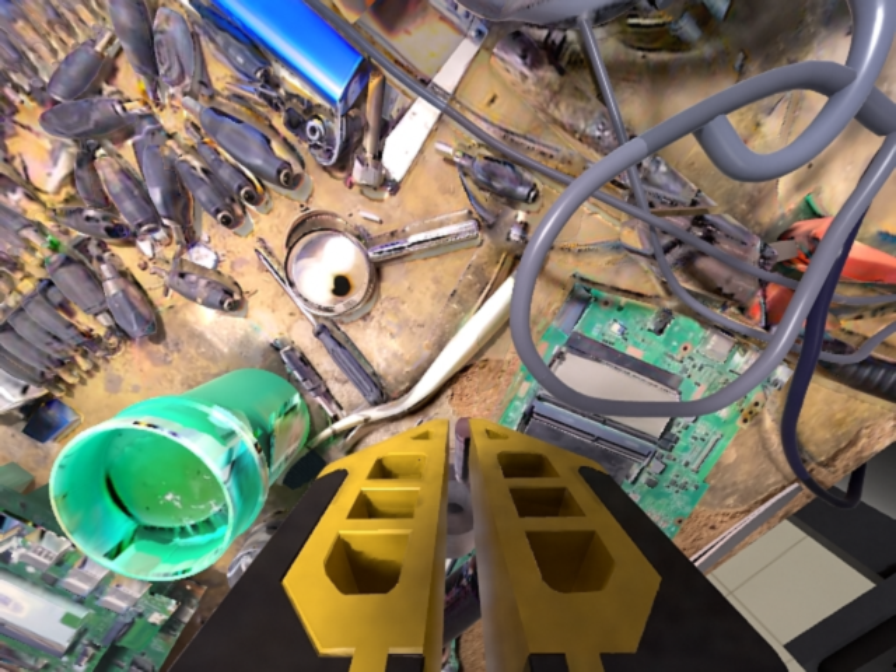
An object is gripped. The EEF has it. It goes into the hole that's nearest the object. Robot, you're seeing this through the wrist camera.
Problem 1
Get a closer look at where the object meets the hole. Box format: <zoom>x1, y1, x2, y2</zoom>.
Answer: <zoom>410, 420, 550, 560</zoom>
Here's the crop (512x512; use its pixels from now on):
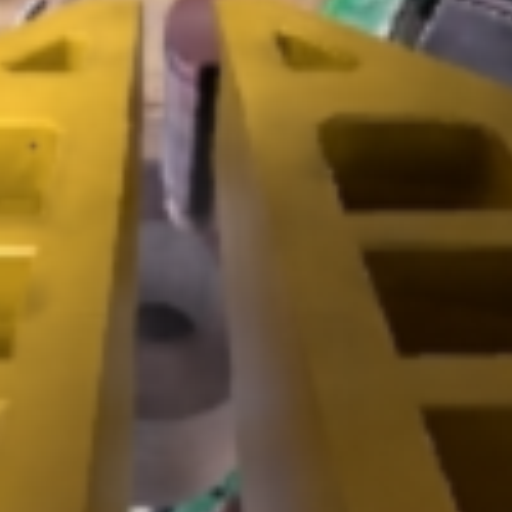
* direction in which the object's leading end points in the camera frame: [0.01, 0.74, 0.67]
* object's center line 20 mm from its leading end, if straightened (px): x=206, y=129
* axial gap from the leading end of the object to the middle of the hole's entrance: 6.8 mm
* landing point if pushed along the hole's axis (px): x=193, y=257
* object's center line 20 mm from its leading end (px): x=201, y=130
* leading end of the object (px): x=196, y=228

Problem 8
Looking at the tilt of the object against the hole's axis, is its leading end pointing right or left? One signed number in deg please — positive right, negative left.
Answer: 1.3

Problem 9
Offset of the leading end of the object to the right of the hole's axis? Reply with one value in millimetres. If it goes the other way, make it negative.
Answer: 3.4

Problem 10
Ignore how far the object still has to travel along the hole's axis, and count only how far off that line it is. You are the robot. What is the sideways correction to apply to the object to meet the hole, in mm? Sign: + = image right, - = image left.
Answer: -3.4 mm
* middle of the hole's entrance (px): x=158, y=279

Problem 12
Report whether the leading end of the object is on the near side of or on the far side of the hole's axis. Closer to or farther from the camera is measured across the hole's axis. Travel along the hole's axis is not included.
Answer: far side
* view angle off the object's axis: 22.9 deg
